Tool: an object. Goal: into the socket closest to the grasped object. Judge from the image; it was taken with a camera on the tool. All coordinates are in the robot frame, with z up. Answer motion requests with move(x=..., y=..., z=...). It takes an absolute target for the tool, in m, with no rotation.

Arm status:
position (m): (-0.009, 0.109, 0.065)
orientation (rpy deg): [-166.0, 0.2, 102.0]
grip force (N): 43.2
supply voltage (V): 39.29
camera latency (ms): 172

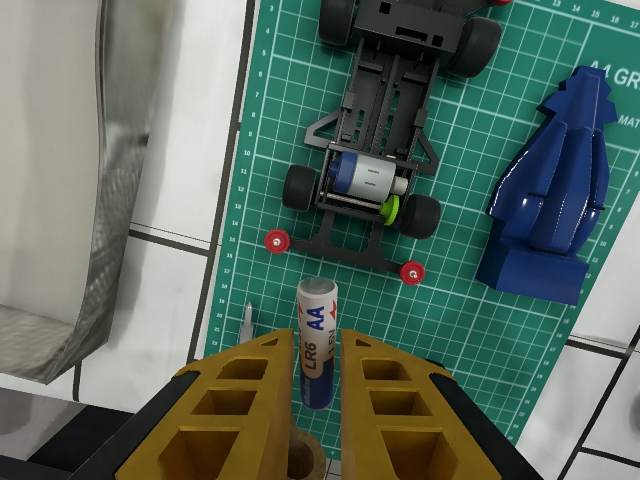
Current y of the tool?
0.109
